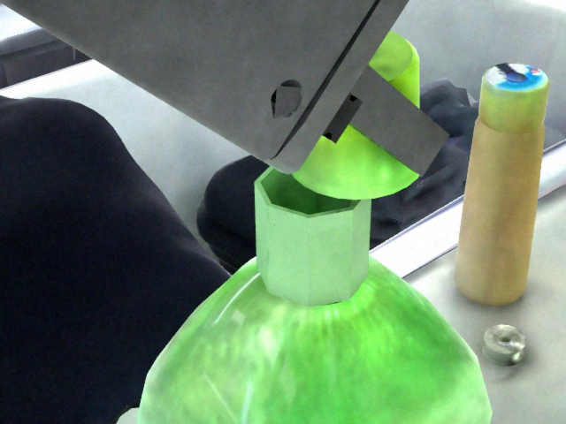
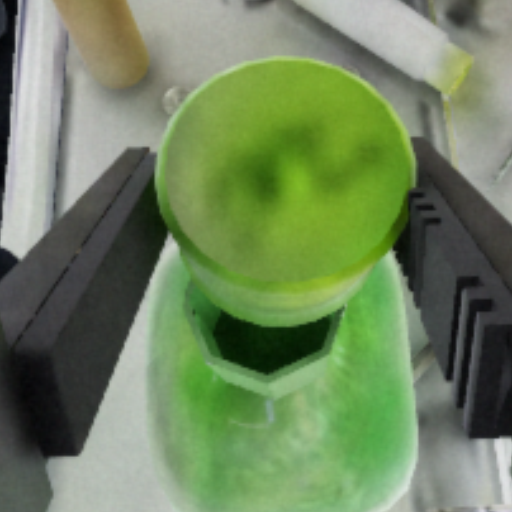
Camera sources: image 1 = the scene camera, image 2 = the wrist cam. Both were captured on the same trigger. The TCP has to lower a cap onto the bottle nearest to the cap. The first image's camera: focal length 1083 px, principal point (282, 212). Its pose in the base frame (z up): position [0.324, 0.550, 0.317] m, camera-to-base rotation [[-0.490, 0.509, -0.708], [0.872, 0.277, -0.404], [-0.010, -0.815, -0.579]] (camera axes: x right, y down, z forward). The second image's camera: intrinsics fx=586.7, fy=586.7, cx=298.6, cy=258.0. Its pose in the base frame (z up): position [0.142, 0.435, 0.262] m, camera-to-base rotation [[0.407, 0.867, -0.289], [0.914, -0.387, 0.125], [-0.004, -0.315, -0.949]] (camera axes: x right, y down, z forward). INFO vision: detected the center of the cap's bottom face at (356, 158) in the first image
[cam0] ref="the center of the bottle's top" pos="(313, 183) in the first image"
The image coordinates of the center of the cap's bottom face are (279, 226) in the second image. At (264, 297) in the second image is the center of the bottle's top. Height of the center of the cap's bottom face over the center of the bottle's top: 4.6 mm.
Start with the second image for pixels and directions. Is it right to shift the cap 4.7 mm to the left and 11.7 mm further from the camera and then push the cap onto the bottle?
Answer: Not yet. That move goes the wrong way. Swing the cap's tail end 5° further from the camera, pivoting on its leading end. Move the cap 4.7 mm to the left and 11.7 mm nearer to the camera. Then push it straight on.
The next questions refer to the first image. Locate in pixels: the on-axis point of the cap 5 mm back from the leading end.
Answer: (355, 143)
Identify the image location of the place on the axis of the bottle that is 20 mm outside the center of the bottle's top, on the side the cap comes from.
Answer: (313, 118)
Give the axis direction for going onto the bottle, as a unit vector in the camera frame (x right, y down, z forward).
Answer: [0.01, 0.82, 0.58]
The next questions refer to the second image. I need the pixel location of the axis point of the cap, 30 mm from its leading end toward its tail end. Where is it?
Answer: (273, 162)
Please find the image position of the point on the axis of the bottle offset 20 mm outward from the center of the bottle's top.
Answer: (257, 264)
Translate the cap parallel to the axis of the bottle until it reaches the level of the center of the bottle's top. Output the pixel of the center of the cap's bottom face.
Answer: (280, 234)
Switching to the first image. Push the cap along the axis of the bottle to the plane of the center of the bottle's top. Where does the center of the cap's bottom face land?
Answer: (355, 172)
